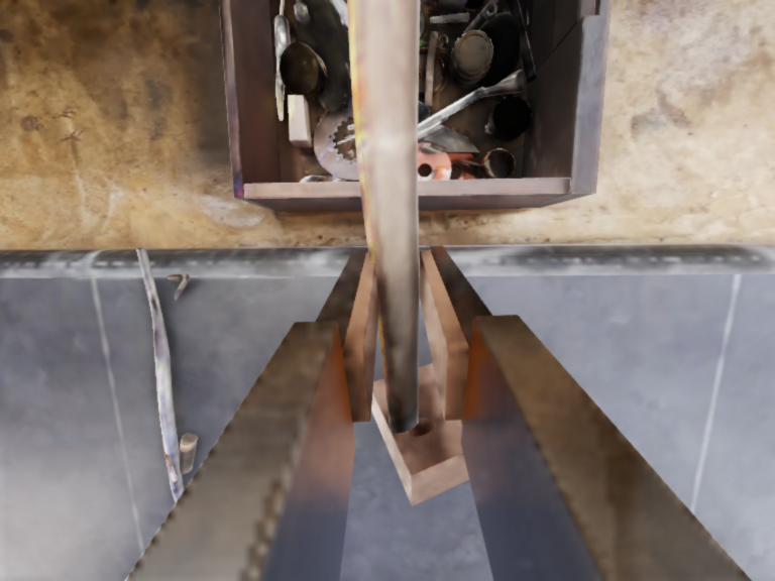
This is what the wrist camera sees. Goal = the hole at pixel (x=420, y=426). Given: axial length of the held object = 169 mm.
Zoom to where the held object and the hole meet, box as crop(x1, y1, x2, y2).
crop(260, 300, 530, 570)
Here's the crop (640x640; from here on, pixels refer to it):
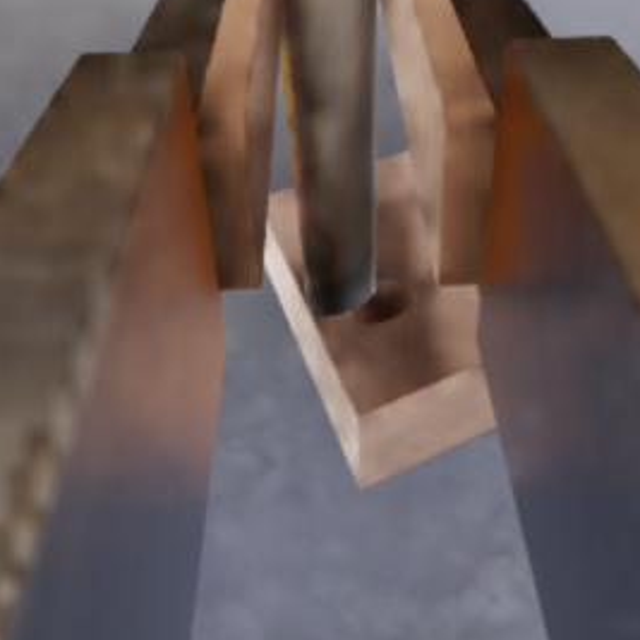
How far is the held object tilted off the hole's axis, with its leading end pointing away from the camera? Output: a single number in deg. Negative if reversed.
-3
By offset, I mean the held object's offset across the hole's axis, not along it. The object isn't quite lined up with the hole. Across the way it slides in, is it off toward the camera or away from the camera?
toward
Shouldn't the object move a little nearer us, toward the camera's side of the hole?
No
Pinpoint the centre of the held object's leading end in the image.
(341, 303)
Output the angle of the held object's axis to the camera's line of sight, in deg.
42 degrees
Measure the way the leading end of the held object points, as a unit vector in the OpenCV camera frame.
[0.05, 0.92, 0.39]
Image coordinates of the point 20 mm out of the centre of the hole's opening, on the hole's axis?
(379, 220)
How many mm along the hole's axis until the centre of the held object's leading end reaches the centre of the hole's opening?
18.8 mm
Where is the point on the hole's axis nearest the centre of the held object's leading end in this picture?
(379, 225)
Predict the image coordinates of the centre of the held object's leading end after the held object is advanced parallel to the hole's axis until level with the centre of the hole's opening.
(344, 382)
